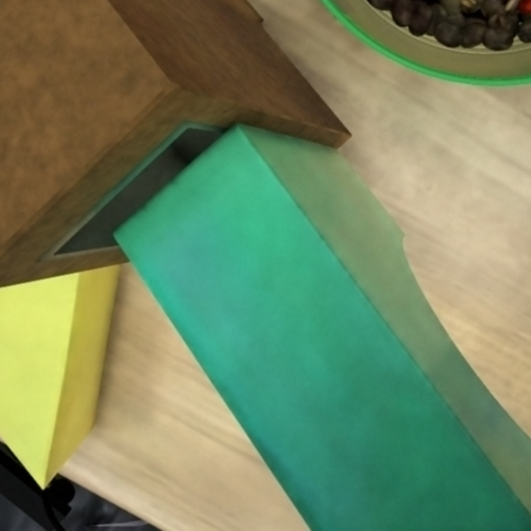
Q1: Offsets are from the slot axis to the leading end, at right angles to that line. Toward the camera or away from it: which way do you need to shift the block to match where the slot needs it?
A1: Toward

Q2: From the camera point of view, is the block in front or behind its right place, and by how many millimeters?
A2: Behind, 7 mm

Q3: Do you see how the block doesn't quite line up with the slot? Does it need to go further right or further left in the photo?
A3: It needs to go further left.

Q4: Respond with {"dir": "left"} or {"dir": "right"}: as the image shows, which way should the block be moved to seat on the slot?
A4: {"dir": "left"}
